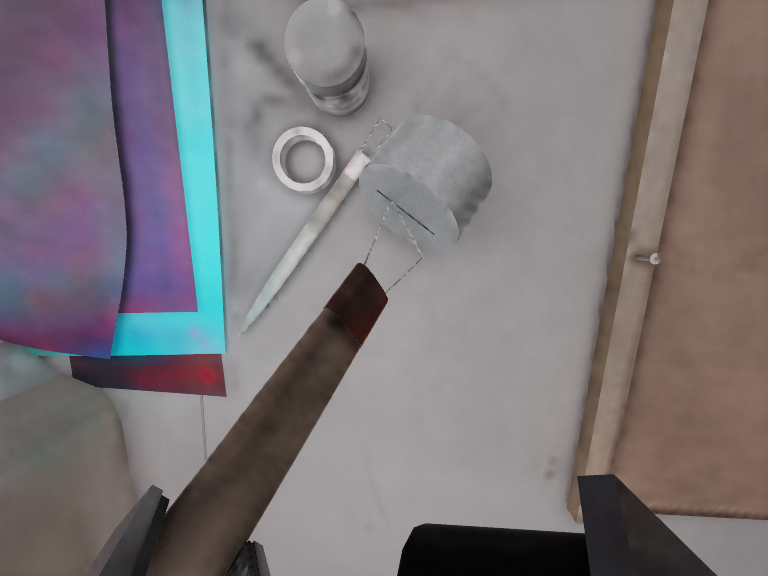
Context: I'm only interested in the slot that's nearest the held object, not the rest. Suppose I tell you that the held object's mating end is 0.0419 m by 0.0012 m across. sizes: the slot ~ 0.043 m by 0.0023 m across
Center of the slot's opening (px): [406, 212]
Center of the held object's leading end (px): [408, 229]
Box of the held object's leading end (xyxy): [392, 199, 423, 256]
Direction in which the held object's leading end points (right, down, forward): [0.43, -0.68, 0.60]
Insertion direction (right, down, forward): [0.56, -0.79, 0.24]
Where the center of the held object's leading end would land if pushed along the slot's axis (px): [414, 221]

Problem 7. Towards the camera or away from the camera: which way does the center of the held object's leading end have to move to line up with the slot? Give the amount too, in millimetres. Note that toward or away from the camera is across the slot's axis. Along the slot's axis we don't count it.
Towards, 3.3 mm

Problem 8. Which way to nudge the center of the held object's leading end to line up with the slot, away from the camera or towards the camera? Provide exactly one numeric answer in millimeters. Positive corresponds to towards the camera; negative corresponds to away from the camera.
3.3

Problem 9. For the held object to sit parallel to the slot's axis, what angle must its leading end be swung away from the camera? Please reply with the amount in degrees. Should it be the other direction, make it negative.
-23

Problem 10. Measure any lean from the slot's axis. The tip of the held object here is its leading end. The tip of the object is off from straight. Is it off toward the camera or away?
away

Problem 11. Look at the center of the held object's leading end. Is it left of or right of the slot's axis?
Right

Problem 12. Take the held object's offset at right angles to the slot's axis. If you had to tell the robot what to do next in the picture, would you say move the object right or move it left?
I'd say move it left.

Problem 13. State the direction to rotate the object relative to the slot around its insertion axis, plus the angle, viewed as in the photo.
counterclockwise, 30°

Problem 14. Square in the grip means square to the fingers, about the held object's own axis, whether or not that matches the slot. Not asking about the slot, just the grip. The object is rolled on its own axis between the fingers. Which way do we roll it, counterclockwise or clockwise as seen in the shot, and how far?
Counterclockwise, 19°

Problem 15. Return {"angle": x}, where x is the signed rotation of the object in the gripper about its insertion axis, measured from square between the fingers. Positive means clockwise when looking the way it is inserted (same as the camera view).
{"angle": 19}
